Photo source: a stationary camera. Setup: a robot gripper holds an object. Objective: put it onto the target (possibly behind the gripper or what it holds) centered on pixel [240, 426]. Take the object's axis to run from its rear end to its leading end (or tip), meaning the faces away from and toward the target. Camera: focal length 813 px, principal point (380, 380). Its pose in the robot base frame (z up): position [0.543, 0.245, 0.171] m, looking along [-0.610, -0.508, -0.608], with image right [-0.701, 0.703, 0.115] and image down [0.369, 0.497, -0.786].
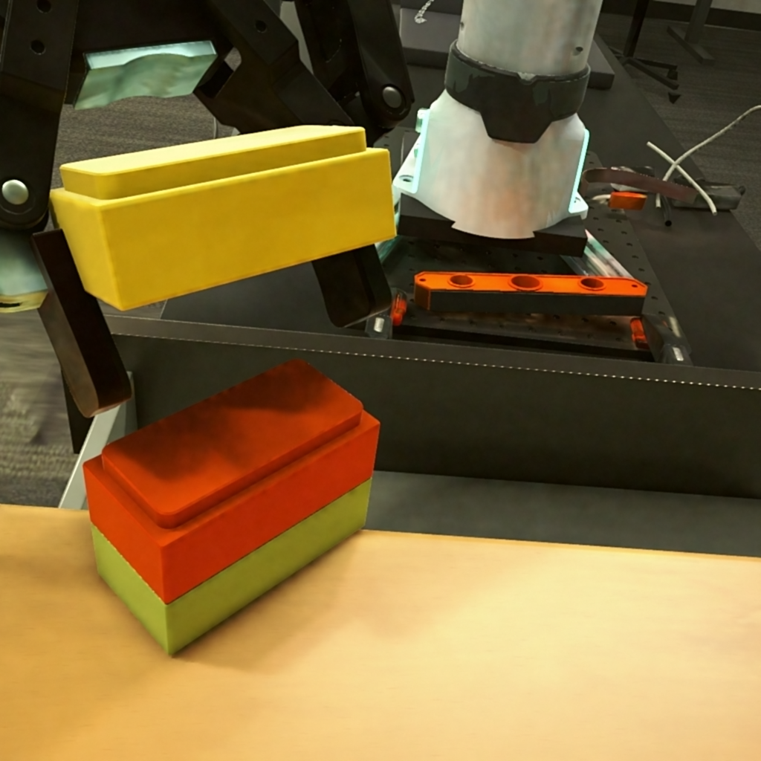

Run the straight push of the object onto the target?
Not yet. Tilt the object's rear end 10 deg right and 17 deg closer to the camera, pivoting on its leading end. Turn it 8 deg counterclockwise, as seen from its rear end. Shift the object 1.2 mm right and 11.6 mm closer to the camera. Then push it straight on.
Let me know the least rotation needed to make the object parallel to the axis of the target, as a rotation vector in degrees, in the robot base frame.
[-19, 2, 0]
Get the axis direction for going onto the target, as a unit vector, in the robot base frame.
[0.00, 0.00, -1.00]
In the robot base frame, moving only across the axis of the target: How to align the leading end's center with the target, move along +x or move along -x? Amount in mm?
+x, 6.2 mm
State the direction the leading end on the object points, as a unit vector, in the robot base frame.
[0.04, 0.33, -0.94]
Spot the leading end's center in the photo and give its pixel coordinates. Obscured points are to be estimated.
(236, 259)
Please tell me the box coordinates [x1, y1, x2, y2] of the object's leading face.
[66, 222, 397, 312]
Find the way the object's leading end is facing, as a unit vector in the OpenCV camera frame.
[0.09, 0.92, 0.39]
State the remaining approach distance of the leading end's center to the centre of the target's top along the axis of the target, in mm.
37.6 mm
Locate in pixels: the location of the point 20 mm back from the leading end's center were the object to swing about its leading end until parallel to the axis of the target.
(237, 172)
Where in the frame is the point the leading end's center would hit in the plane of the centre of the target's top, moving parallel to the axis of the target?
(235, 394)
